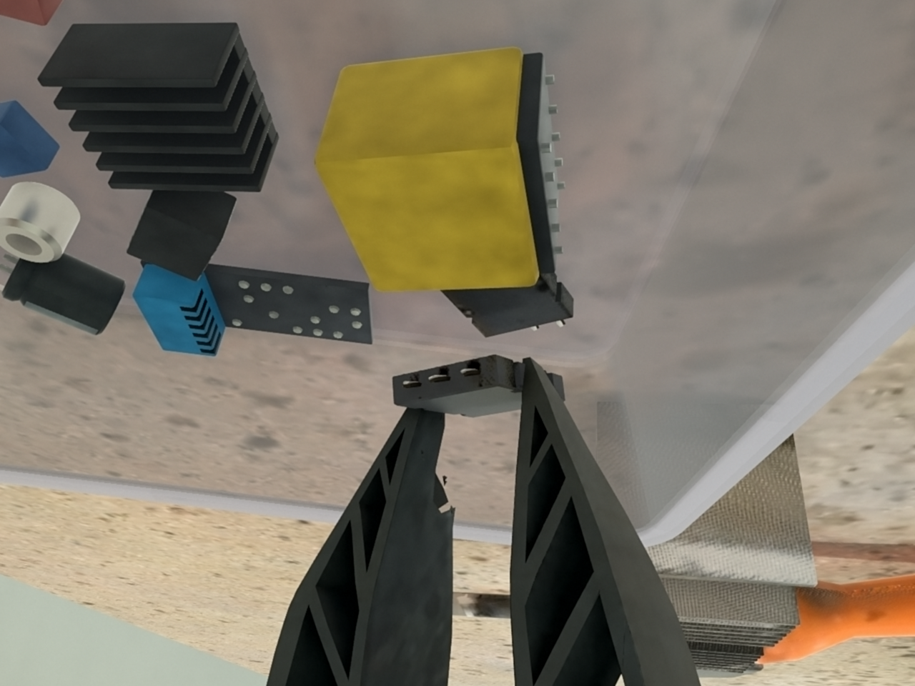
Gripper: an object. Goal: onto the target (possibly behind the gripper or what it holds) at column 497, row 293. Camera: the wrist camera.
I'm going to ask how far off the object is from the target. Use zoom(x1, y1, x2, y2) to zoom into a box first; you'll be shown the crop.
zoom(310, 150, 620, 460)
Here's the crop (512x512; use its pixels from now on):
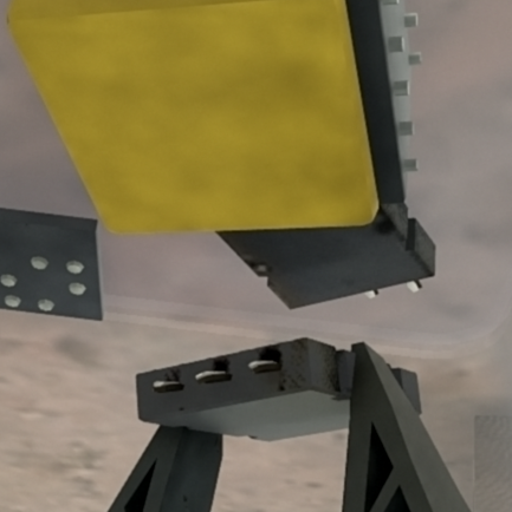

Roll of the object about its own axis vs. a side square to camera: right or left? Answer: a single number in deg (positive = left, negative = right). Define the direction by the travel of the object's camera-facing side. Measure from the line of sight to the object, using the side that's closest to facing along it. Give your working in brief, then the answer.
Across its leading end, its midline runs from (204, 387) to (366, 355)
Square to the camera, that would run from (190, 380) to (375, 363)
So it's rolled about 28° left
So: +28

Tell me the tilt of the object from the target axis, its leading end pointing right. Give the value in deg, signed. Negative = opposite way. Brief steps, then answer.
Leading end at (282, 372)
10 mm back along its center line: (291, 467)
If it were straight, that would be at (274, 458)
The difference has a component of 18.4 px right
At about 9.88 px/mm, that's 18.4 / 9.88 = 1.9 mm
Its back end leans asin(1.9 / 10) = 11° that way, so its leading end points left
So: -11

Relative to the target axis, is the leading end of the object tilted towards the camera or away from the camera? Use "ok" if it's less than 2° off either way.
towards

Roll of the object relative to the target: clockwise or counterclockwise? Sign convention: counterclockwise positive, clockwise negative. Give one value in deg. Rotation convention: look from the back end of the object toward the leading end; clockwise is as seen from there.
0
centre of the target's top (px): (310, 237)
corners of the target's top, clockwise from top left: (175, 193), (335, 145), (436, 277), (289, 312)
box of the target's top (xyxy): [175, 145, 436, 312]
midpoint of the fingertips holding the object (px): (282, 368)
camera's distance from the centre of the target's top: 13.3 cm
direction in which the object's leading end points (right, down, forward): [-0.08, -0.97, 0.24]
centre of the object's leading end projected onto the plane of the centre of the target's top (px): (296, 232)
